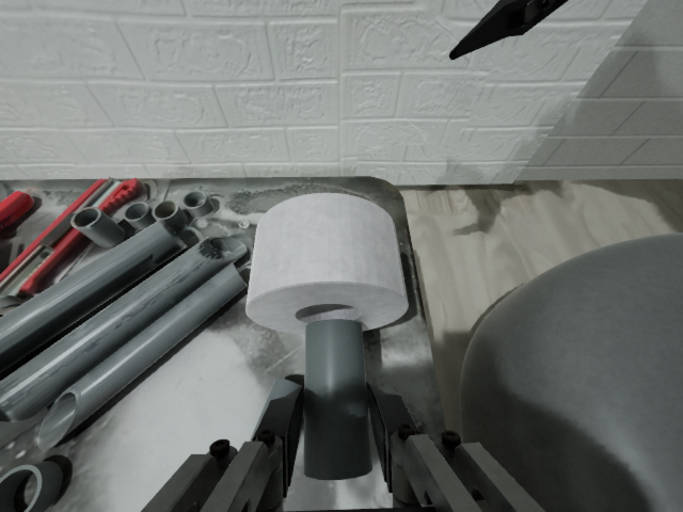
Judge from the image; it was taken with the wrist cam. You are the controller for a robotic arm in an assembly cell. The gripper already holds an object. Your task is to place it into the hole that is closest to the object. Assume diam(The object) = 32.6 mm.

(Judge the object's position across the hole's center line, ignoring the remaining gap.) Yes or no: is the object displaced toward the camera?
No

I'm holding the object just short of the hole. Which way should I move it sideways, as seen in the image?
Left.

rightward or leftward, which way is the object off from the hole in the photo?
rightward

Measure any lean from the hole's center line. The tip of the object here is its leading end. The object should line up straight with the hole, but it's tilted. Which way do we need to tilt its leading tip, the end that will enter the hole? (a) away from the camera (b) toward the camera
a

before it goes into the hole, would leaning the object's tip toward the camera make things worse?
yes
